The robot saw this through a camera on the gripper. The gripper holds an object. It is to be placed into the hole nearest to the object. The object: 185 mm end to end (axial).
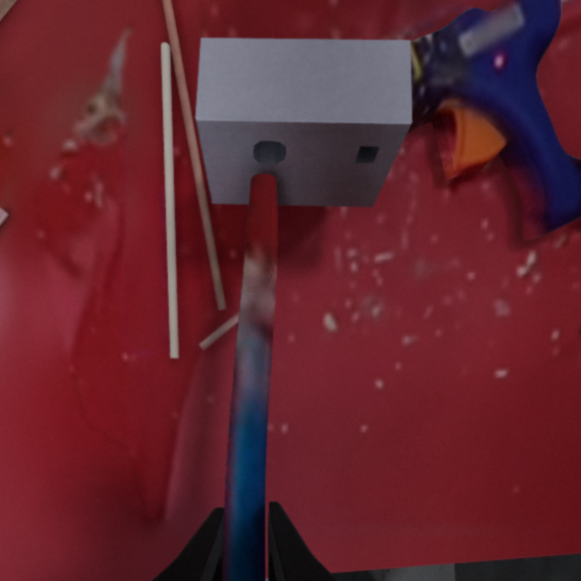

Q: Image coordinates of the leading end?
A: (263, 182)
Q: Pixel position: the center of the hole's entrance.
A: (269, 153)
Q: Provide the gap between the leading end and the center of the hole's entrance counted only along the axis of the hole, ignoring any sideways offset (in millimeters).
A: 5.7 mm
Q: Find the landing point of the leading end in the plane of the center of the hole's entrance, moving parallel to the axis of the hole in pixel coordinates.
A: (263, 168)
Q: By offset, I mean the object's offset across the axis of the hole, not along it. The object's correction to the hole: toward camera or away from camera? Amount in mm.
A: Toward camera, 6.6 mm.
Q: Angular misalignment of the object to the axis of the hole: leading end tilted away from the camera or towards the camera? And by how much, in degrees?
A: 0 degrees
